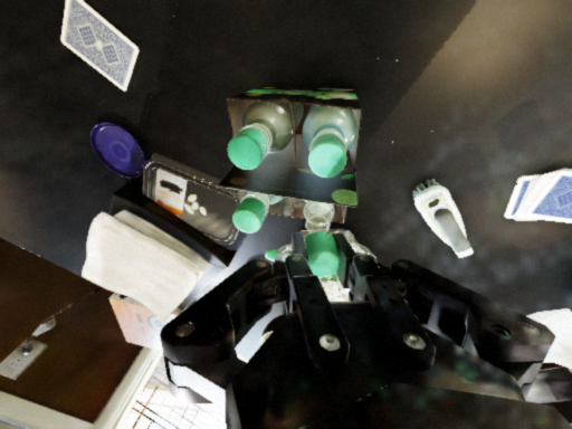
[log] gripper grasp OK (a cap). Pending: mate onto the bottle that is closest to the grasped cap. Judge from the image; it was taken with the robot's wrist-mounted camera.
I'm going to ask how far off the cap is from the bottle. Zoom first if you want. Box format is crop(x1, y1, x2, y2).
crop(260, 190, 380, 310)
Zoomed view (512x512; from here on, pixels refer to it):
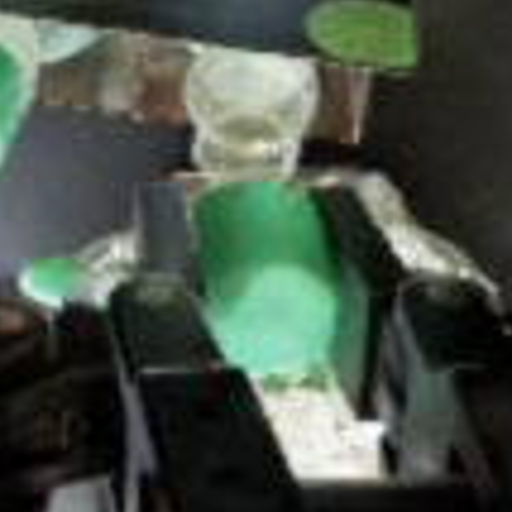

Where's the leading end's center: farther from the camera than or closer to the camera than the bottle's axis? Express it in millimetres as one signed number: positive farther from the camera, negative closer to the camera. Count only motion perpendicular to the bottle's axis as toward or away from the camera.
1

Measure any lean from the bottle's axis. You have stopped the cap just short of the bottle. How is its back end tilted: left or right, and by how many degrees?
Right, 10°

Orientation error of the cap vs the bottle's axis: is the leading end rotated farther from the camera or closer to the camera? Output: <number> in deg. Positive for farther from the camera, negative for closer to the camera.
3

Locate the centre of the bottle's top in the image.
[245, 152]

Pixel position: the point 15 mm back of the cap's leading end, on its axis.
[259, 298]

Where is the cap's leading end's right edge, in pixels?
[321, 237]

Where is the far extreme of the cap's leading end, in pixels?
[243, 292]

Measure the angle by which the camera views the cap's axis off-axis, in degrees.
40°

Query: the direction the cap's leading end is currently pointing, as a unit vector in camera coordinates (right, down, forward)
[0.00, -0.52, 0.85]

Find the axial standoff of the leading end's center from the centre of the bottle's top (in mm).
22 mm

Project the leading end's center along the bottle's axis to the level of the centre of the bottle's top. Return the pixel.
[254, 158]

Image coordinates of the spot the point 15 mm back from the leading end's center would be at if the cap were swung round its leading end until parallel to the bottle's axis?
[243, 301]

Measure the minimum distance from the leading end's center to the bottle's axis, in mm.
2 mm
